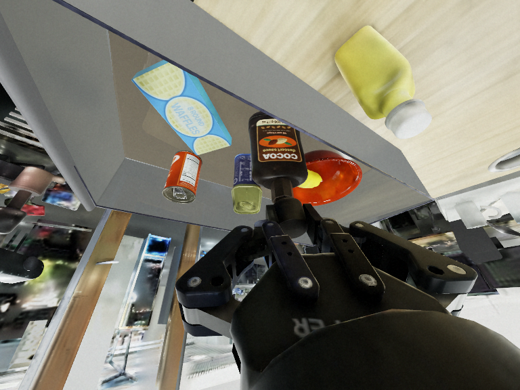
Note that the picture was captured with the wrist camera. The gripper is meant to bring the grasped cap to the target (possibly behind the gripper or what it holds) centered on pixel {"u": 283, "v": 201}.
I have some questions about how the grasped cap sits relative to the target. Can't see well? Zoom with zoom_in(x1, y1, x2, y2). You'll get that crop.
zoom_in(220, 150, 330, 260)
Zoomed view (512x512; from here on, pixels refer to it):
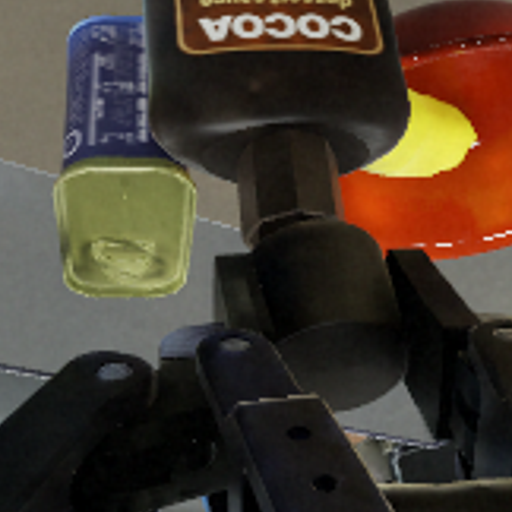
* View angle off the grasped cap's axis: 48 degrees

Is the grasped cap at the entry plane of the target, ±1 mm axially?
No

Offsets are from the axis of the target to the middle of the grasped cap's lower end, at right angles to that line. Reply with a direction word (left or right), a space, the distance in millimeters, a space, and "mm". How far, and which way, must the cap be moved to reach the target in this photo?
left 2.7 mm
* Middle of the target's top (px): (295, 238)

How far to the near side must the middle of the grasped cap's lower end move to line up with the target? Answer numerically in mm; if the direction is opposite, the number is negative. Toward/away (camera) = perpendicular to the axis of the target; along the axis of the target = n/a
-16.5

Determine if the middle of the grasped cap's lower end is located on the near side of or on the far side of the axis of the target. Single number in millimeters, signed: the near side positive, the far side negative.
16.5
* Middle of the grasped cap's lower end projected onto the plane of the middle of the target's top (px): (302, 199)
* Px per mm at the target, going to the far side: 2.1
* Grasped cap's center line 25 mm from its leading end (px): (331, 367)
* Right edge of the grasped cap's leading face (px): (384, 259)
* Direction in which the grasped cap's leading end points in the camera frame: [-0.04, -0.68, 0.73]
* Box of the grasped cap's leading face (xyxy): [240, 217, 383, 317]
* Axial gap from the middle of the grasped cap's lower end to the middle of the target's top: 17.9 mm

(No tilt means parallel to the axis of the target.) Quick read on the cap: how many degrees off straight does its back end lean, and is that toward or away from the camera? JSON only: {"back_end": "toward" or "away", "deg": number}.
{"back_end": "toward", "deg": 14}

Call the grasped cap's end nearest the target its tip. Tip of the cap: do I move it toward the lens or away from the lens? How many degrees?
Toward the lens, 14°
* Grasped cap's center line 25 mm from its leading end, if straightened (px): (326, 383)
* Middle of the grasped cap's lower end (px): (311, 270)
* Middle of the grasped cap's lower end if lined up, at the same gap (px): (303, 305)

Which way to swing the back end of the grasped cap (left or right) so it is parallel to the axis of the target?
Left

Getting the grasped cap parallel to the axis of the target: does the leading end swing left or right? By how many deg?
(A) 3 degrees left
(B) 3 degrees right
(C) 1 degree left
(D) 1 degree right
B
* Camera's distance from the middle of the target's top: 20.1 cm
